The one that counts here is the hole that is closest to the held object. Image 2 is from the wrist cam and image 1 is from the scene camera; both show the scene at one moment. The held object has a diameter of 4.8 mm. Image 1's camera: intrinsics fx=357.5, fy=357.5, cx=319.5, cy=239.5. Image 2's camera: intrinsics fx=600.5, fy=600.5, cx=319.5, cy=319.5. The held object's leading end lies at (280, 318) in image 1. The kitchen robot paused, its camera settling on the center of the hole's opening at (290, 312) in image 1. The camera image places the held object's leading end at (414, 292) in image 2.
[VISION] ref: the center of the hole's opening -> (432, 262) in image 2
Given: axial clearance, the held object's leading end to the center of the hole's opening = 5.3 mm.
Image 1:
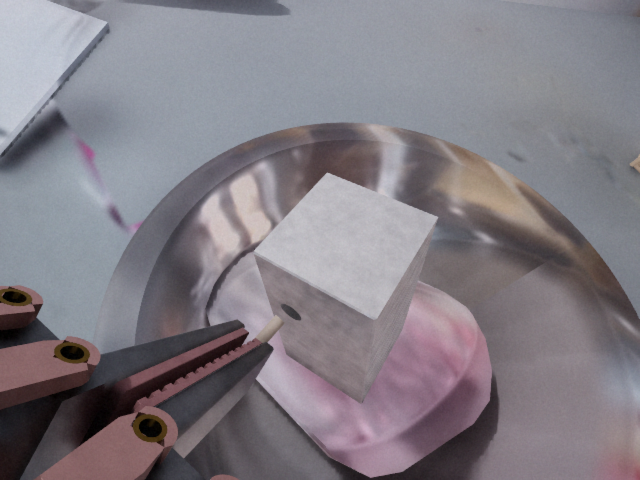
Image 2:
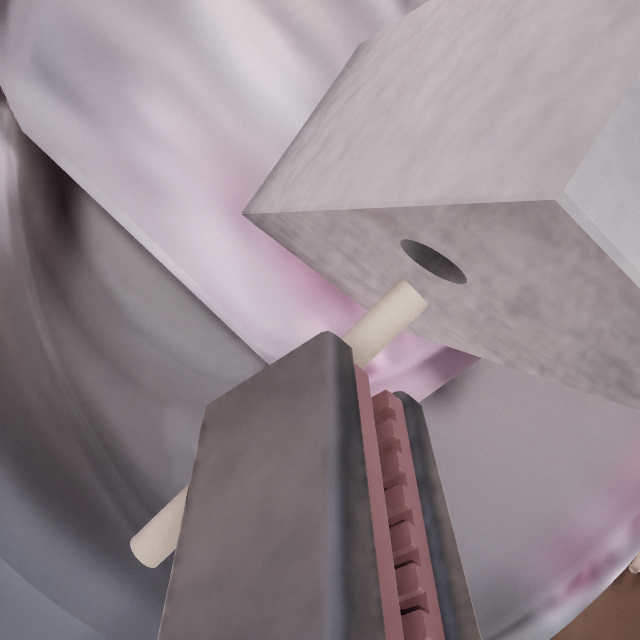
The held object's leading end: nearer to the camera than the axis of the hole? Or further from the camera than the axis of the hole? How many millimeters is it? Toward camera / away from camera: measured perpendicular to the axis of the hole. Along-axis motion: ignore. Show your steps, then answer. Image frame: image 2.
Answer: Image 2: leading end at (414, 292), hole at (432, 262)
Image 1: leading end at (280, 318), hole at (290, 312)
Let g be the gap along the axis, d the offset away from image 2's camera, and s the offset to the right in image 2
s ≈ 0.2 mm
In image 2 it looks 4.5 mm out along the axis: 0.96 g + 0.27 d = 4.5
In image 1 it looks -1.6 mm across the axis (right is positive): 0.77 d + 0.63 s = -1.6
Solving: g = 5.3 mm, d = -2.2 mm
Answer: 2.2 mm nearer

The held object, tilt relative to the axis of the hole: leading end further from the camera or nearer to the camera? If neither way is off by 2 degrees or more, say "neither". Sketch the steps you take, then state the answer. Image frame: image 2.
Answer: If it were straight, the held object would be seen about 78° from end-on
It's seen about 83° from end-on
Its tail end leans 83 - 78 = 5° further from the camera, so its leading end points nearer to the camera
Answer: nearer

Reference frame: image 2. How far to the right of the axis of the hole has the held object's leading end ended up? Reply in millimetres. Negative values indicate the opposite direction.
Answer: 0.2
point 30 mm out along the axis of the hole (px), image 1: (240, 377)
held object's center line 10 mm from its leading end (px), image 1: (262, 339)
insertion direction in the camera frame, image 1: [0.55, -0.67, 0.50]
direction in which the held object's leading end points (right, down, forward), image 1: [0.65, -0.70, 0.28]
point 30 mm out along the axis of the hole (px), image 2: (306, 455)
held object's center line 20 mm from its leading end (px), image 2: (301, 401)
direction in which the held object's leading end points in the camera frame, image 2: [0.72, -0.69, -0.02]
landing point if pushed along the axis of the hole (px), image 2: (436, 258)
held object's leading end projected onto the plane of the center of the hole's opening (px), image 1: (288, 308)

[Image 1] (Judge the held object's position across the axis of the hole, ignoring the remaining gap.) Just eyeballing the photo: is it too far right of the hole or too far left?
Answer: It's too far left.

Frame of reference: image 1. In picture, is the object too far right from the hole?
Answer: No
